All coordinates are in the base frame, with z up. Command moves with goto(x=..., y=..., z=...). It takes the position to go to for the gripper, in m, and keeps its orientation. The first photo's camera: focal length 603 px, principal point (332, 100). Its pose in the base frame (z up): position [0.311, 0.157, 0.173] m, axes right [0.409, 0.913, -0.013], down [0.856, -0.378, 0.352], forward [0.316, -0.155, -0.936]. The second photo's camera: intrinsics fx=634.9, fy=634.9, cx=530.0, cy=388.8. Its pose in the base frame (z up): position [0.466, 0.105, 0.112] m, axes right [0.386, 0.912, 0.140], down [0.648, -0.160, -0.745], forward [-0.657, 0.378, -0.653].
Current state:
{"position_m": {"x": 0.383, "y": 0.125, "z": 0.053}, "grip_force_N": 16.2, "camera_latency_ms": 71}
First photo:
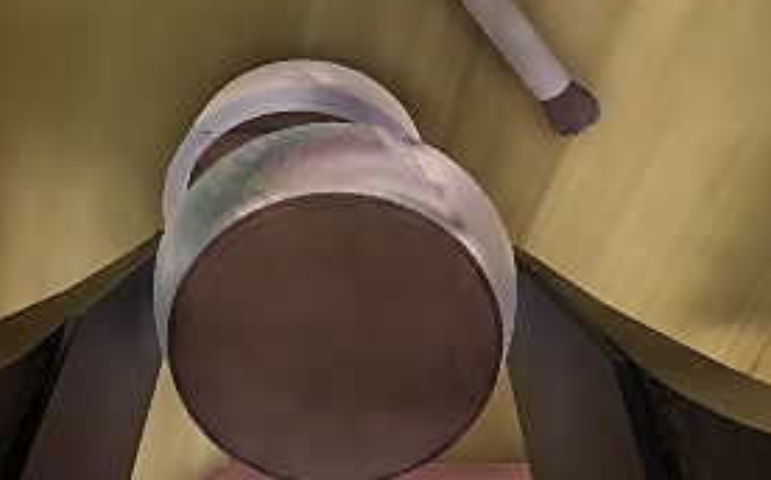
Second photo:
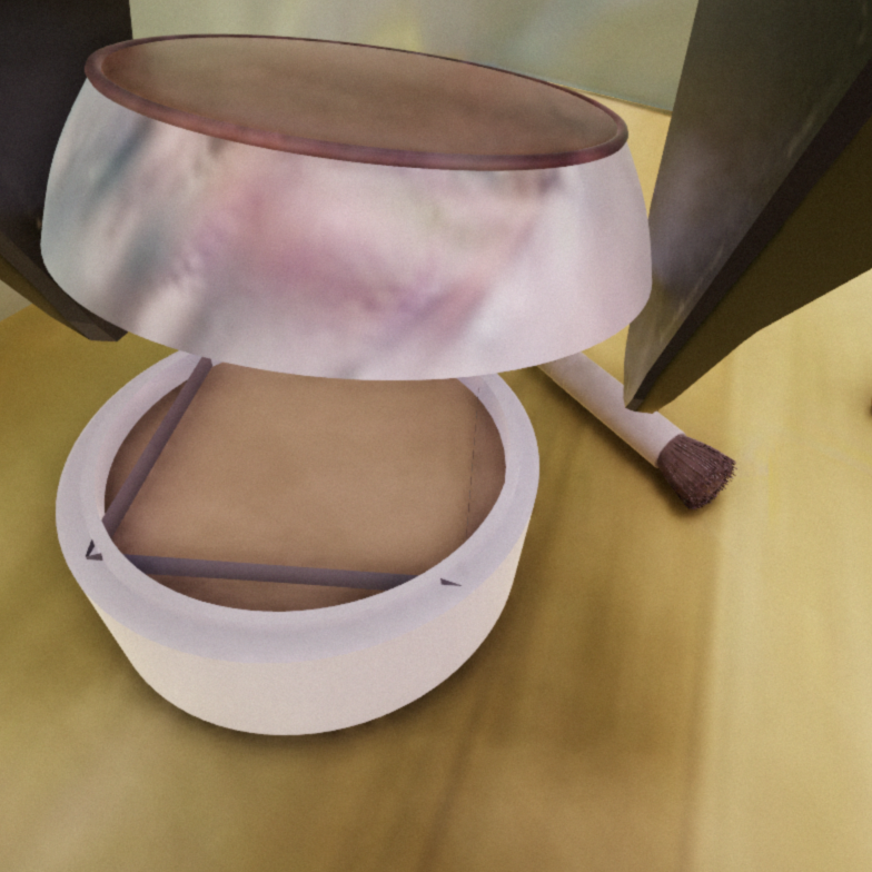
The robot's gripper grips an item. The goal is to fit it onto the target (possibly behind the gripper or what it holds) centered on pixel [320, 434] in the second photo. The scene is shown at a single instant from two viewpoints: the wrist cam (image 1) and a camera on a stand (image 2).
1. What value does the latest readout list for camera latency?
71 ms

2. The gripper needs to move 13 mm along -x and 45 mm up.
goto(x=0.370, y=0.125, z=0.098)
